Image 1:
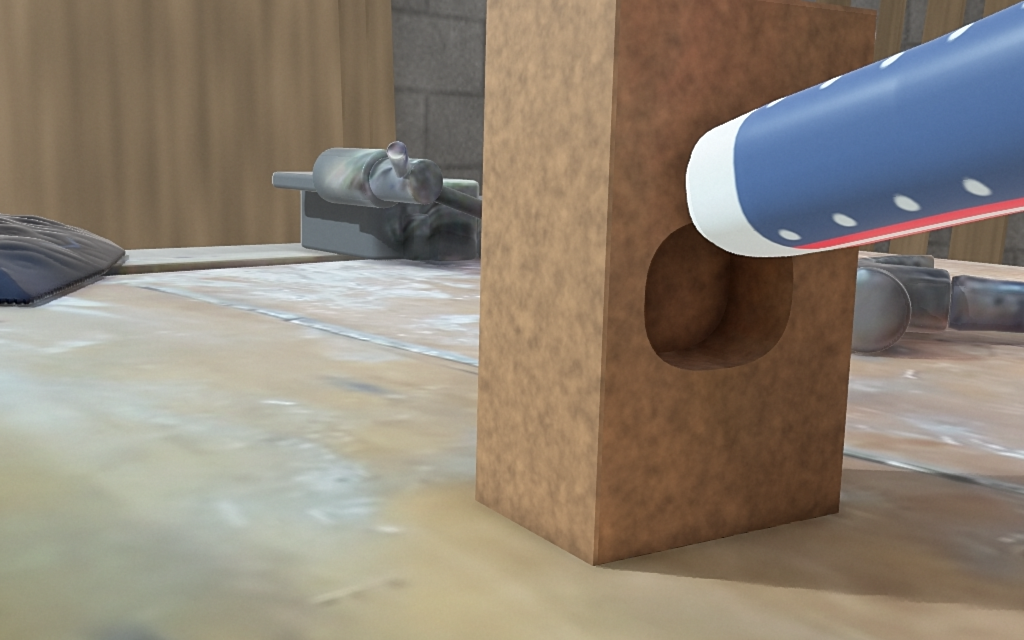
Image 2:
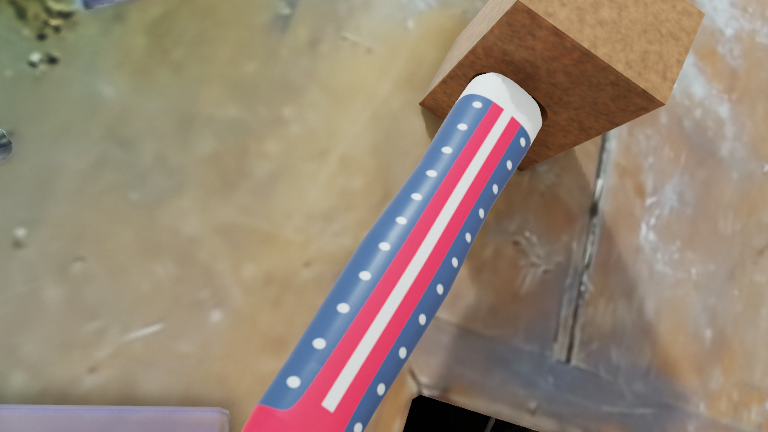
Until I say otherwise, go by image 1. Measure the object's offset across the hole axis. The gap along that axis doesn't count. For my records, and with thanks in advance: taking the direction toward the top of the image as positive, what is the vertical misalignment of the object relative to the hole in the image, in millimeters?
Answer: +17.5 mm
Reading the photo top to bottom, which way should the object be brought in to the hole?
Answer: Toward the bottom
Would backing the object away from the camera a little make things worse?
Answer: No
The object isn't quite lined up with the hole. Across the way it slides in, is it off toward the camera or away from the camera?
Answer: toward
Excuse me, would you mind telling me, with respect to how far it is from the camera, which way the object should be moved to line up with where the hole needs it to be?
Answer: Farther from the camera
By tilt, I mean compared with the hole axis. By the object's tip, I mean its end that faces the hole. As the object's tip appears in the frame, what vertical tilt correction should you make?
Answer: Tip tilted up
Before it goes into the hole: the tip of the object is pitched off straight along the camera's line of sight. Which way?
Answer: Away from the lens
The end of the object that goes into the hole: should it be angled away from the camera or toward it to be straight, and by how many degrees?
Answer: Toward the camera, 9°
